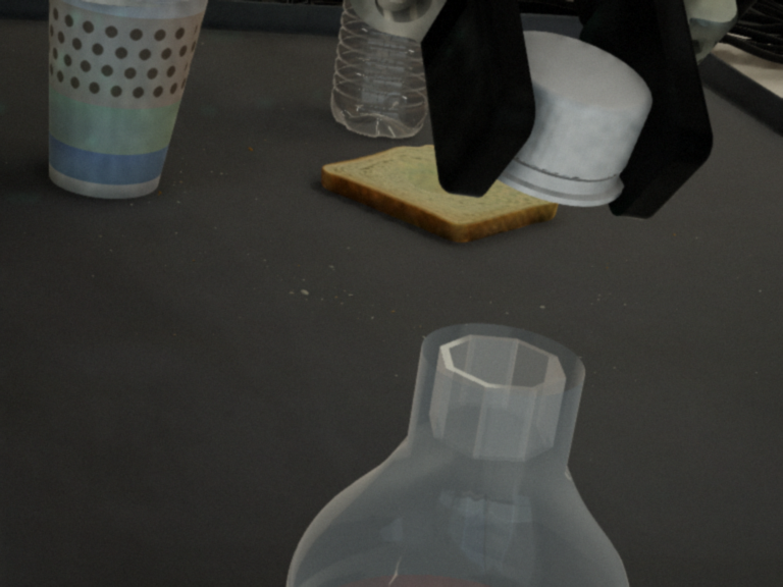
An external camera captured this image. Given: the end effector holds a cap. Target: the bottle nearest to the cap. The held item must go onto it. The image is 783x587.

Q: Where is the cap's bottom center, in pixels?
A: [539, 160]
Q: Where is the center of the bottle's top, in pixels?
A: [502, 361]
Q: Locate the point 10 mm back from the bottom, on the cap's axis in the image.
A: [561, 105]
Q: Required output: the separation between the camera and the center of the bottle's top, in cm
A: 27.7 cm
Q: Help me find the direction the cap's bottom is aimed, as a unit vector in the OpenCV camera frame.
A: [-0.29, 0.80, 0.52]
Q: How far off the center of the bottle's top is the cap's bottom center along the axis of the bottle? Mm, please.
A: 35.4 mm
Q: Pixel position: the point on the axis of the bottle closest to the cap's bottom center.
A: [538, 159]
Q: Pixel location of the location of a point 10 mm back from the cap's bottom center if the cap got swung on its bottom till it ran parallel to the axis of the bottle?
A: [550, 99]
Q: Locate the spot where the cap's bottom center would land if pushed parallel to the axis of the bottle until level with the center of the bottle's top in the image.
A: [503, 362]
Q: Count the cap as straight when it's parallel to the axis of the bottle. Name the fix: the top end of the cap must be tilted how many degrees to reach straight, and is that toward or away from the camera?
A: 8.6 degrees away from the camera
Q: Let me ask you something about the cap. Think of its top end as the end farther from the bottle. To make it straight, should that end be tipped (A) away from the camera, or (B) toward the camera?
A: A
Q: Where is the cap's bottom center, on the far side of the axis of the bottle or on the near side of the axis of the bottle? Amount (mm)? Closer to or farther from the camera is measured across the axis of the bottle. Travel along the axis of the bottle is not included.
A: 0.1 mm to the near side
